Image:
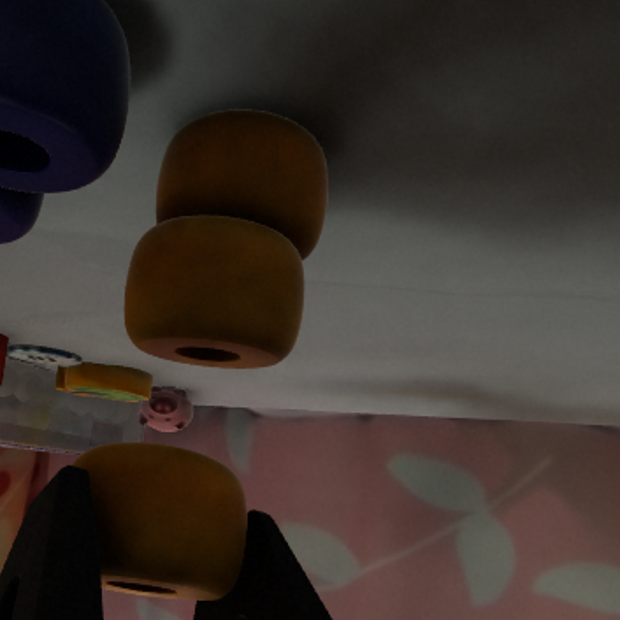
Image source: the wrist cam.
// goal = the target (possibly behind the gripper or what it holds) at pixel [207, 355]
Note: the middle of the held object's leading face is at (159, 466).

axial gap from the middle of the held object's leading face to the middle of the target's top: 18.6 mm
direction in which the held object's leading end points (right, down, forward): [0.13, -0.92, 0.38]
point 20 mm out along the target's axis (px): (193, 479)
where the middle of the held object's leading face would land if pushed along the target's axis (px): (172, 350)

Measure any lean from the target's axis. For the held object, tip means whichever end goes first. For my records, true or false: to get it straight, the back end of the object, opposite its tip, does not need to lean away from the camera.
False

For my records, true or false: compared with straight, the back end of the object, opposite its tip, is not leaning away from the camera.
True

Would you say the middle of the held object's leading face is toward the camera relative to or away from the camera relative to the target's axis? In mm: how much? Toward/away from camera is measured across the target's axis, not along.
toward, 0.4 mm
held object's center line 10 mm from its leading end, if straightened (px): (151, 531)
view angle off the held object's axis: 74 degrees
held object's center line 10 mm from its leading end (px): (150, 530)
